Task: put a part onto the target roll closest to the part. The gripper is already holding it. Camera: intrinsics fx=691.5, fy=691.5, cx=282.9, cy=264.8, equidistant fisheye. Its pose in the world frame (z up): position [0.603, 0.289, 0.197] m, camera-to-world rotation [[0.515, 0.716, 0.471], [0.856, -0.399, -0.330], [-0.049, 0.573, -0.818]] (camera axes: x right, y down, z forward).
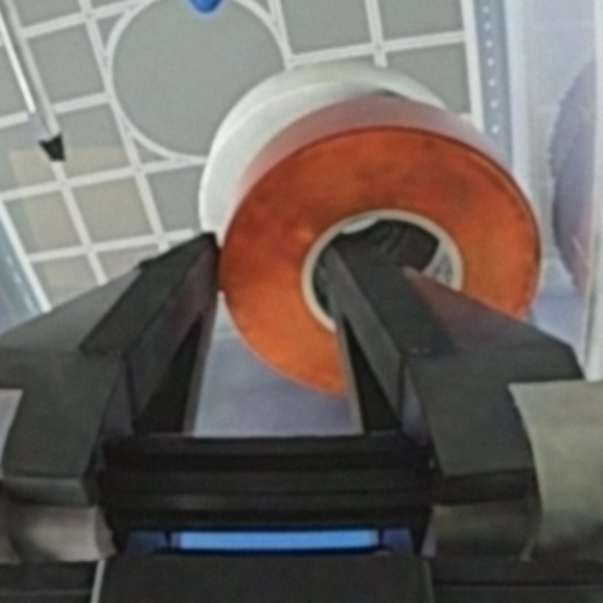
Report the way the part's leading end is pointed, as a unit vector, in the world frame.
[0.02, -0.02, -1.00]

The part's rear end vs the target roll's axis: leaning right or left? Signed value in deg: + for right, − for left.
0

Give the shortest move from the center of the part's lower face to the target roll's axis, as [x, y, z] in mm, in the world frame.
[-3.5, -7.8, 0.0]

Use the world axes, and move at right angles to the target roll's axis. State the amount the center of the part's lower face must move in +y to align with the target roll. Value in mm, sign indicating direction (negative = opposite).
-7.8

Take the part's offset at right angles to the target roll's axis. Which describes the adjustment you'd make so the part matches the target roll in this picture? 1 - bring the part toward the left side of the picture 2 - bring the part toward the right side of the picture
1
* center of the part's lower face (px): (376, 237)
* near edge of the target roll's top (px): (327, 81)
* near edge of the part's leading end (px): (366, 95)
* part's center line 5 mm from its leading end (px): (378, 248)
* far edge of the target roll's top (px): (351, 326)
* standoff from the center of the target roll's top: 11.3 mm
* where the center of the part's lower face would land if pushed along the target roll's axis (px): (374, 213)
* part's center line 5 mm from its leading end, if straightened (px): (378, 248)
